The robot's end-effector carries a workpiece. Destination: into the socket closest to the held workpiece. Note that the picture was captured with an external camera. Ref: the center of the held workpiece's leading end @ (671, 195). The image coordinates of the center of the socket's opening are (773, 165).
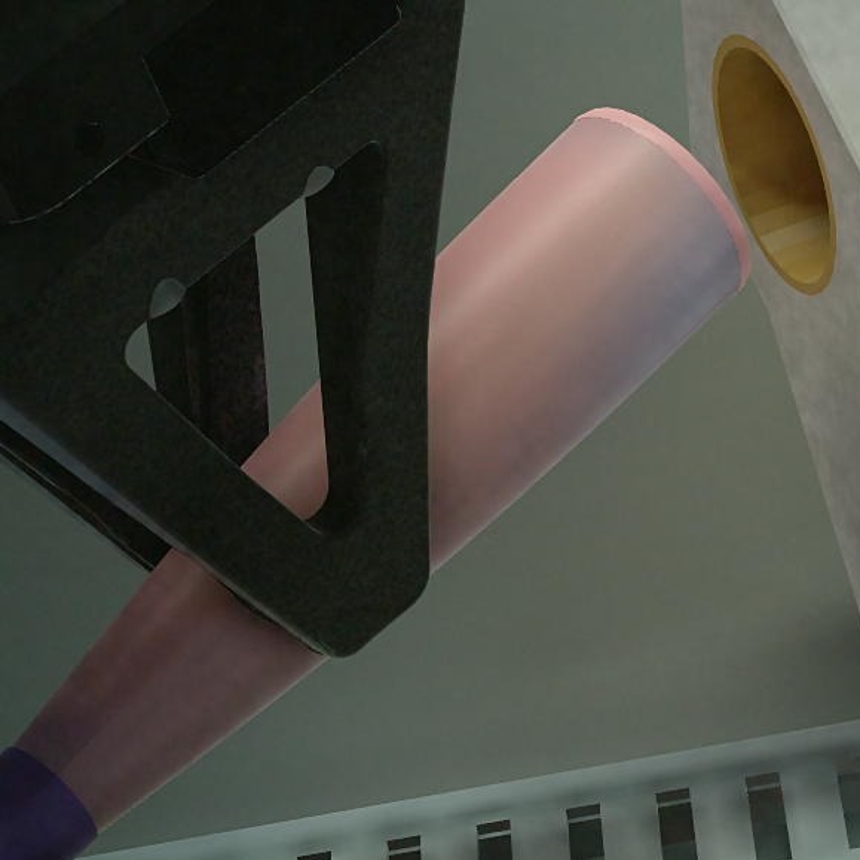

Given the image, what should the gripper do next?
Tilt the workpiece's back end 19° toward the top of the picture and 10° to the far side, pivoting on its leading end. Shift the workpiece 0.6 mm toward the bottom of the picture. Then push it straight in.
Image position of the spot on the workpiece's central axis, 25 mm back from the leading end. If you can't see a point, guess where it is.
(528, 323)
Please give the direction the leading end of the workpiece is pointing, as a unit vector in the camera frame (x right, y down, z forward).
[0.65, -0.61, 0.44]
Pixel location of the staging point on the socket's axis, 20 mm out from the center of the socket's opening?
(622, 219)
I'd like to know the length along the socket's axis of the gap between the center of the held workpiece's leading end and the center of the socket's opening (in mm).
13.2 mm
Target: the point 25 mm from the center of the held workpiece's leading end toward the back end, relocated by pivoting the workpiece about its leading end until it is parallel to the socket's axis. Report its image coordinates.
(480, 263)
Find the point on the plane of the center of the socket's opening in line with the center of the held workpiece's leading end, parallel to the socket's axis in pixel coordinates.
(771, 160)
